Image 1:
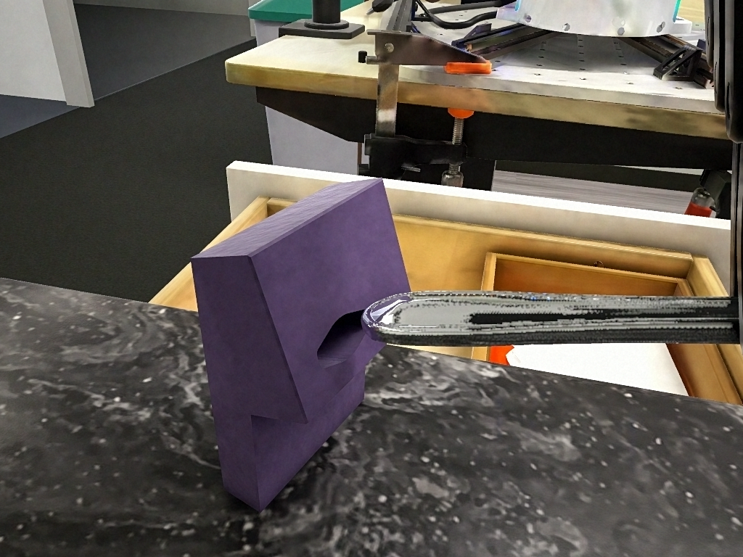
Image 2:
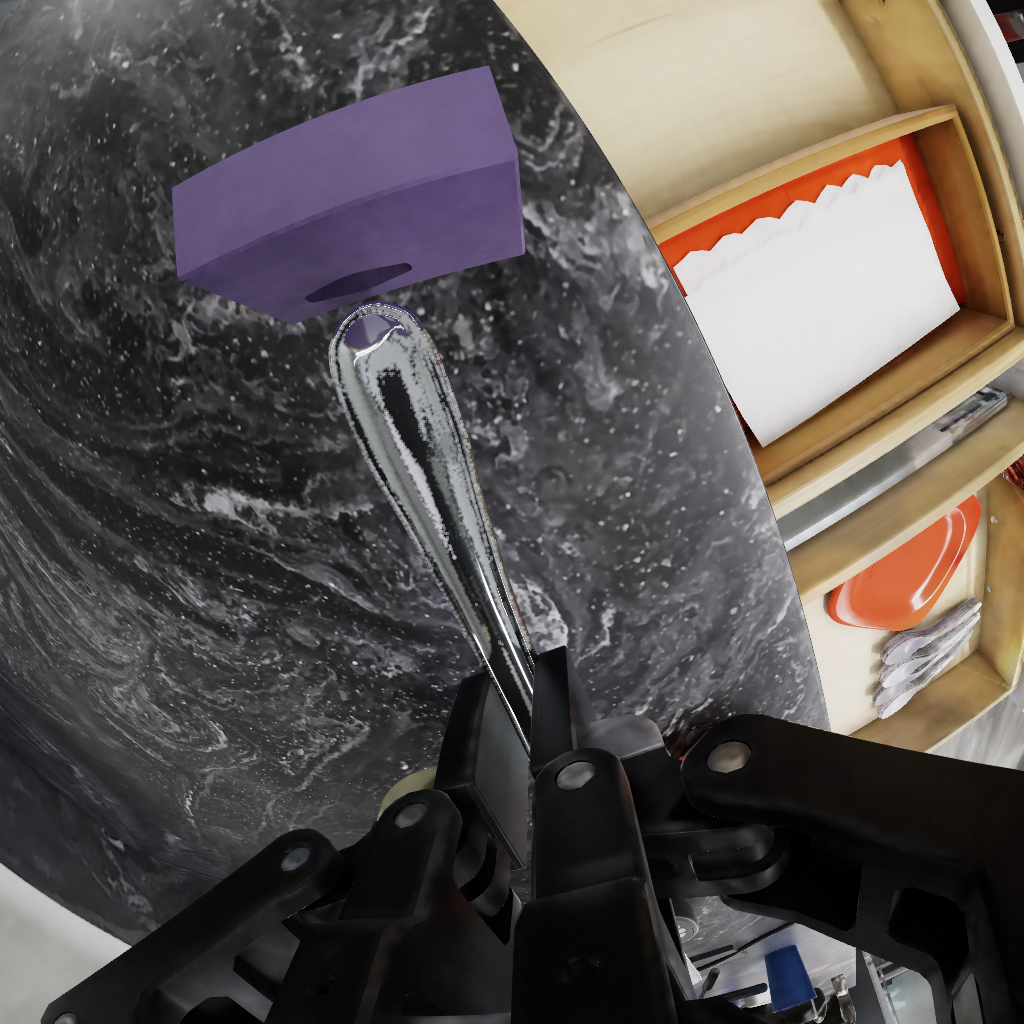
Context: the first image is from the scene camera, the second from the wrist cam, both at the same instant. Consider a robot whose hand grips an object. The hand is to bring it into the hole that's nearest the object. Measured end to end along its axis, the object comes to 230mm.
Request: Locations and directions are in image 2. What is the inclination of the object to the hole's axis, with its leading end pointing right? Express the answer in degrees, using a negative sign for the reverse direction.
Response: -8.7
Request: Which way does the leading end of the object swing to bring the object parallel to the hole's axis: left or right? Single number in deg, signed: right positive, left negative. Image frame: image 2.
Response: 8.7
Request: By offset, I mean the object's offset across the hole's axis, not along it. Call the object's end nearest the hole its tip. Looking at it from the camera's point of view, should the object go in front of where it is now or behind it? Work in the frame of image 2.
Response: behind
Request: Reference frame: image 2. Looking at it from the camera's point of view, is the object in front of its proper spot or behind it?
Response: front
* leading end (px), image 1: (364, 316)
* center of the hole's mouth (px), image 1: (345, 337)
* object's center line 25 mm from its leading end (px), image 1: (466, 315)
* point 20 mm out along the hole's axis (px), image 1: (415, 341)
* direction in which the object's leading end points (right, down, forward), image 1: [-0.89, 0.04, 0.45]
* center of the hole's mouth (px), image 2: (357, 282)
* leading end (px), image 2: (360, 306)
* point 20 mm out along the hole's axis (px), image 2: (377, 377)
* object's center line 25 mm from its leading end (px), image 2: (409, 429)
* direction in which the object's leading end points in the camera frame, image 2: [-0.38, -0.91, -0.16]
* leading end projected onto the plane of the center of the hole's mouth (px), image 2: (353, 273)
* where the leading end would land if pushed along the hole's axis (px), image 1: (341, 315)
